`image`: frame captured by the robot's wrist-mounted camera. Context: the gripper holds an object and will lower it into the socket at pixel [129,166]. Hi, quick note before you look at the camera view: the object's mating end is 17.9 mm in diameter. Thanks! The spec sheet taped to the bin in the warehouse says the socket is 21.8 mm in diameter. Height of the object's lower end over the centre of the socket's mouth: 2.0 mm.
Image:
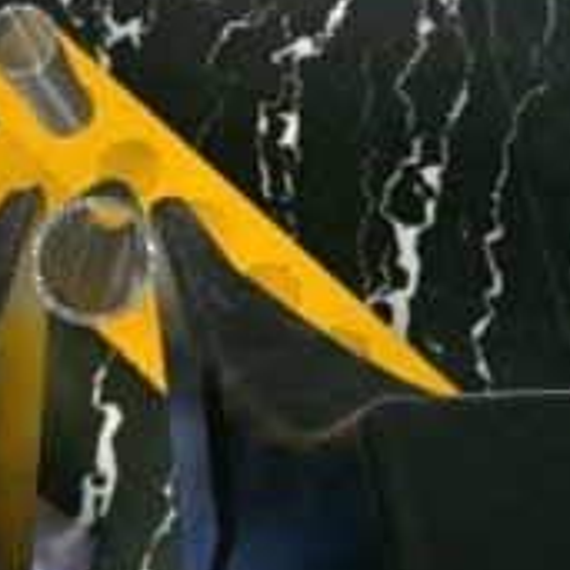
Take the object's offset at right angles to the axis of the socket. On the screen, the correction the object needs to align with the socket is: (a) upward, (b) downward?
(a) upward
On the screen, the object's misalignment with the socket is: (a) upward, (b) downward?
(b) downward
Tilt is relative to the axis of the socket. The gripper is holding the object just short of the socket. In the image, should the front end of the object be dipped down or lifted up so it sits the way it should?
down
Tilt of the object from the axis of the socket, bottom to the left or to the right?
Left
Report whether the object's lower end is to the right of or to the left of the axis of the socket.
Left
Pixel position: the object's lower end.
(112, 203)
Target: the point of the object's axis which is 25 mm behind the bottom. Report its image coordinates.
(110, 207)
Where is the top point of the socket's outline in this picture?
(129, 135)
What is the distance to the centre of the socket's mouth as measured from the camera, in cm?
30.7 cm
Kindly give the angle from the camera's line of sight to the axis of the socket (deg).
8°
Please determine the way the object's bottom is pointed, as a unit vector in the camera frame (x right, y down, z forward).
[-0.02, 0.05, 1.00]
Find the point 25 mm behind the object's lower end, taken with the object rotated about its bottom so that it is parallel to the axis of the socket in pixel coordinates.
(105, 196)
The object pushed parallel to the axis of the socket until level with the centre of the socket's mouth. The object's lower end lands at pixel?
(112, 204)
